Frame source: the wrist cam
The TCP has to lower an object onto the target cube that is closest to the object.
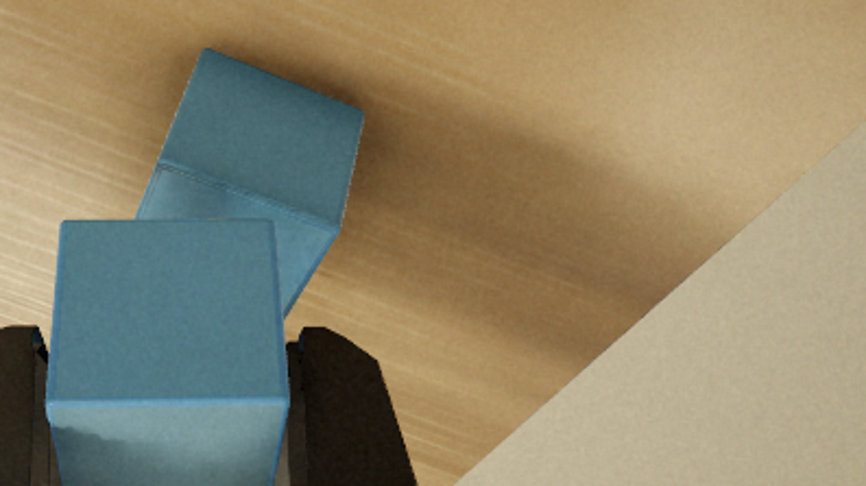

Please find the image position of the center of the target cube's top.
[219, 255]
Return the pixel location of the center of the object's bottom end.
[168, 280]
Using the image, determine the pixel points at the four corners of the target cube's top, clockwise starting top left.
[152, 158], [343, 230], [275, 338], [110, 277]
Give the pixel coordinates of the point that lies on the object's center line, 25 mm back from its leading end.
[169, 434]
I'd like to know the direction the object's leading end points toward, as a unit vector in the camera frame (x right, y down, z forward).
[-0.03, -0.79, 0.62]
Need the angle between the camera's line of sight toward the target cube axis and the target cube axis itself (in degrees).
50°
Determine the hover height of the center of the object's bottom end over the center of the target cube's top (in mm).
14.2 mm
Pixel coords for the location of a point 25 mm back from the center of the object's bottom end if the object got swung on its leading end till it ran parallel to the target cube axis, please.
[119, 426]
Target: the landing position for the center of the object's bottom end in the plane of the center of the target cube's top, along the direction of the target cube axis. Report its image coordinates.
[191, 210]
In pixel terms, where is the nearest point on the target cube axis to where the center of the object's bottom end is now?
[198, 325]
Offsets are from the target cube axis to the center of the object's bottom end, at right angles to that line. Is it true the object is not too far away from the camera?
Yes
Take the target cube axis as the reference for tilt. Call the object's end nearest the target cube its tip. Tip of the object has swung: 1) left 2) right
1
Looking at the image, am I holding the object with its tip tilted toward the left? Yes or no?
Yes
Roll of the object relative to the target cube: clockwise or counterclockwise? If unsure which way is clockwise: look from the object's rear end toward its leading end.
Counterclockwise
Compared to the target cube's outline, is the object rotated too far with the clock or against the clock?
against
